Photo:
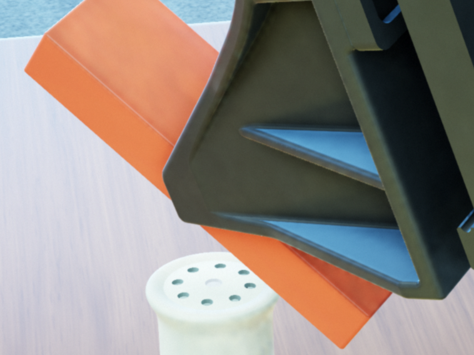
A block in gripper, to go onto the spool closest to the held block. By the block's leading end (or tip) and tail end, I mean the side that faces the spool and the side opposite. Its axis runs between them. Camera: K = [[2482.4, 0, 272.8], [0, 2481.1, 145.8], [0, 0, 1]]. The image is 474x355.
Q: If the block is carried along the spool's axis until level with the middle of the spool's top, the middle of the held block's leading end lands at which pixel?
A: (223, 293)
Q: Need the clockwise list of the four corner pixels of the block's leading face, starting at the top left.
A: (21, 70), (100, 4), (409, 273), (341, 351)
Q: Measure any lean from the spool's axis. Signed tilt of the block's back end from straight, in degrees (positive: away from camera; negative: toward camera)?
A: -29°
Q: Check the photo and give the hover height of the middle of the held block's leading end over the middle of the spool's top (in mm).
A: 28.7 mm
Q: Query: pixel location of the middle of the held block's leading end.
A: (217, 173)
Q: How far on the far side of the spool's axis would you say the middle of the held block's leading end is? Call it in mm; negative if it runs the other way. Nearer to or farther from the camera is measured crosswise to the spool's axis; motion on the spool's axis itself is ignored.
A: -4.8
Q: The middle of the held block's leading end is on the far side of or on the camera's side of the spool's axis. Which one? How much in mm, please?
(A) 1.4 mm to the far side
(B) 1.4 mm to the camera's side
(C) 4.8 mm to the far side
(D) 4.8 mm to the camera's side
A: D
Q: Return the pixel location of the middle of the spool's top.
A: (213, 282)
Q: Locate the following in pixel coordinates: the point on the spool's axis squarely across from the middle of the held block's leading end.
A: (207, 163)
